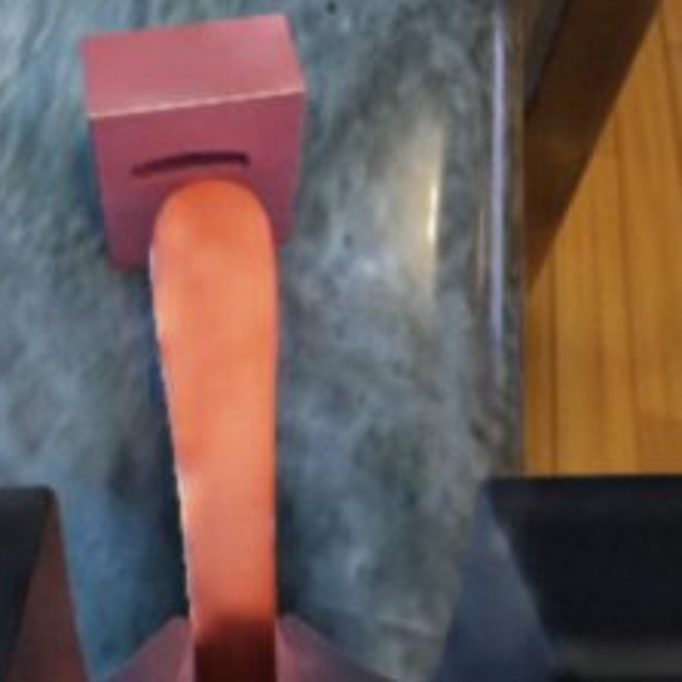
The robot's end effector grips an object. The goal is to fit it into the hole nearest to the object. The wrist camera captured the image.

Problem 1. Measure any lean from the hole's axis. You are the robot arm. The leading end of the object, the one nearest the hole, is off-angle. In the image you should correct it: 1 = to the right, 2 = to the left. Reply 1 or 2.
2

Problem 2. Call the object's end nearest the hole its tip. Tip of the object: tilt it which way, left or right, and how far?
6.0° to the left

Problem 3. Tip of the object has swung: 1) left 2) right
2

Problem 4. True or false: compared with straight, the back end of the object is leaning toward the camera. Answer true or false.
false

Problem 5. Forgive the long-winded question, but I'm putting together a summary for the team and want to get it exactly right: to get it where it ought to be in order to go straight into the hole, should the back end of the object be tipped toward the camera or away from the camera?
Toward

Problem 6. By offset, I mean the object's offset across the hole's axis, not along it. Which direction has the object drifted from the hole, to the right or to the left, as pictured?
It has drifted to the right.

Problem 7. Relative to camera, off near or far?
Far
